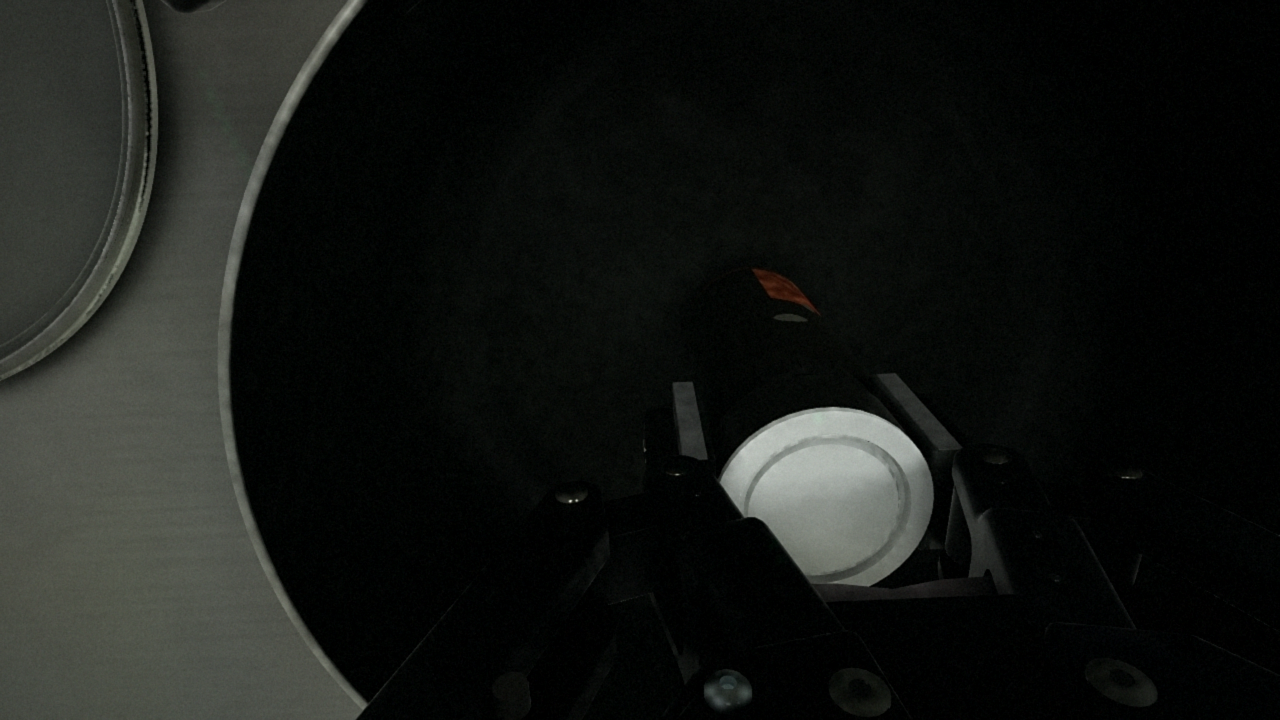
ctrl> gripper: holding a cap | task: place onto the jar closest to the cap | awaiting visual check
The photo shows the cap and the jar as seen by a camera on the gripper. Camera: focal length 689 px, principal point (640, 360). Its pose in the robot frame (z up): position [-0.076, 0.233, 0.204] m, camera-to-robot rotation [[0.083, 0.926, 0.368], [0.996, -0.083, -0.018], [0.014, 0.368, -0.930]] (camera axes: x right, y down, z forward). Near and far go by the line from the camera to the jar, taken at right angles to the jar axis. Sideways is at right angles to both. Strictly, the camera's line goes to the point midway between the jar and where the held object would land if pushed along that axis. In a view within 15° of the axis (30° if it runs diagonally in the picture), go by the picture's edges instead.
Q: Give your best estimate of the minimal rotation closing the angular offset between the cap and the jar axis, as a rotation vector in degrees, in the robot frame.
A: [0, 0, 0]
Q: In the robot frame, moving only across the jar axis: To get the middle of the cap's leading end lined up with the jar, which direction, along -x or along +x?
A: +x
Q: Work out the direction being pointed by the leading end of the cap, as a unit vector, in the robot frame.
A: [0.00, 0.00, -1.00]
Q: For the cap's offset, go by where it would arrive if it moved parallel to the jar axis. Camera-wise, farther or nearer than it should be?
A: Nearer
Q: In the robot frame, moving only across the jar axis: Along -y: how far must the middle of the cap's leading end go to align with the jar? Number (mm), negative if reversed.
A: -4
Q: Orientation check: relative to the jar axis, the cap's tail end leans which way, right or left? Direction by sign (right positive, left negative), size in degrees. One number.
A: 0
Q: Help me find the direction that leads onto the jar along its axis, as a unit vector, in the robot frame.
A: [0.00, 0.00, -1.00]
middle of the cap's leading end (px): (802, 465)
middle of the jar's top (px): (803, 438)
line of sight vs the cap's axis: 33°
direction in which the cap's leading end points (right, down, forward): [-0.02, -0.36, 0.93]
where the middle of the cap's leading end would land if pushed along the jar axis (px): (787, 432)
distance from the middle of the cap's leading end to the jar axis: 4 mm
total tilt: 0°
